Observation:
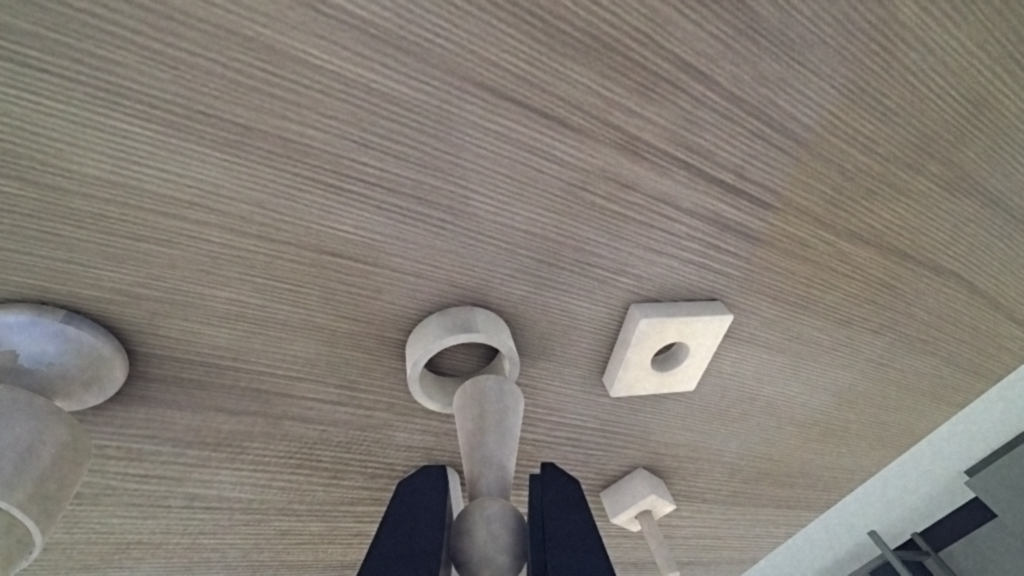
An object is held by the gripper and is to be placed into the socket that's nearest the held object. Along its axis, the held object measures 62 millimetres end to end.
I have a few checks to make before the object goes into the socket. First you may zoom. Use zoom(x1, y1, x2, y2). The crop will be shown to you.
zoom(320, 226, 670, 576)
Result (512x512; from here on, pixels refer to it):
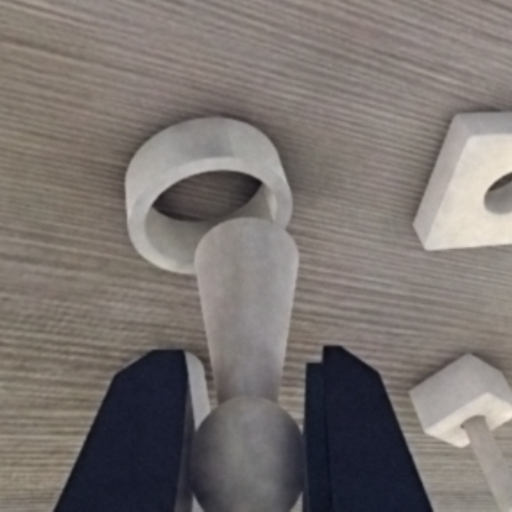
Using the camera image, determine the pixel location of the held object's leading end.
(246, 259)
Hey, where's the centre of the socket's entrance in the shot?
(212, 220)
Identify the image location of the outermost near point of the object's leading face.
(239, 216)
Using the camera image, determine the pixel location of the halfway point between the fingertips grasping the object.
(249, 384)
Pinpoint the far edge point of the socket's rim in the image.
(222, 262)
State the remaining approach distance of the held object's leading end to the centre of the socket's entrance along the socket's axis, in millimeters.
14 mm
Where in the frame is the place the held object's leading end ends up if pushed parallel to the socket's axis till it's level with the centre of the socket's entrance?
(236, 216)
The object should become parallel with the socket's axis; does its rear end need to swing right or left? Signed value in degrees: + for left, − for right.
-9
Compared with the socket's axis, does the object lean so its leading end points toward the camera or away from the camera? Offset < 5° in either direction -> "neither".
away
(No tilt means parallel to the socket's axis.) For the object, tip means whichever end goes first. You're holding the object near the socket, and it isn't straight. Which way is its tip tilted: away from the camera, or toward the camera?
away
